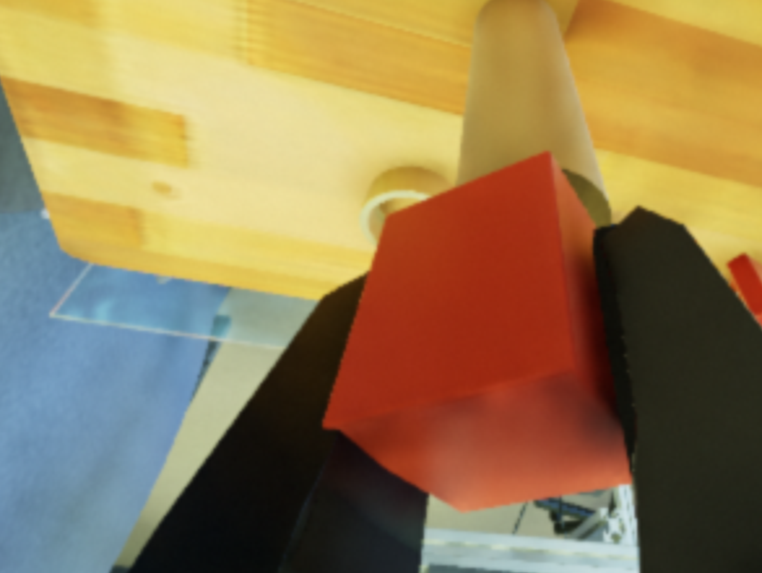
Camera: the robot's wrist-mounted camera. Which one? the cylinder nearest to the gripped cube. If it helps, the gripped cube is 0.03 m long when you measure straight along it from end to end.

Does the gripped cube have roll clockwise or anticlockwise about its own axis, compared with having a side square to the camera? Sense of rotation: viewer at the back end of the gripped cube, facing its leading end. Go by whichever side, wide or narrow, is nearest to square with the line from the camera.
anticlockwise
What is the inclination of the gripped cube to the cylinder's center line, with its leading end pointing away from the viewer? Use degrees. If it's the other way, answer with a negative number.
-0.4
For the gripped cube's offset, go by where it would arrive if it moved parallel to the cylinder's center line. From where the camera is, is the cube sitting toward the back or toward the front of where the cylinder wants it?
front
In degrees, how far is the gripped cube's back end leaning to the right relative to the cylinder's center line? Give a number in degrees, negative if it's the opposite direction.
-1.1
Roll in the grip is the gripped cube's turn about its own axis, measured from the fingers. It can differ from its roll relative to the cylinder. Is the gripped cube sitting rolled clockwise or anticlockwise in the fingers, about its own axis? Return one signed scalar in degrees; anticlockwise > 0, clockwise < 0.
+10.5
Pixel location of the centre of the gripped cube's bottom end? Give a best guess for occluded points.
(507, 239)
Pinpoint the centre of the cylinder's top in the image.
(531, 226)
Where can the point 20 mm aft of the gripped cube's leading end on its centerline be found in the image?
(507, 361)
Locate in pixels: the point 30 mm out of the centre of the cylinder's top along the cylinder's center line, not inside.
(546, 412)
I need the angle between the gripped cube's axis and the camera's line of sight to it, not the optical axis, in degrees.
50.1
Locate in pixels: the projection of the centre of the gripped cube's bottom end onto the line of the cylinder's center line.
(533, 249)
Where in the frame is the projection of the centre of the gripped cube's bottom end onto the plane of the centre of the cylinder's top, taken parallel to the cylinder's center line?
(506, 216)
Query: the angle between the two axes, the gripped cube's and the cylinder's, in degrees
1.2
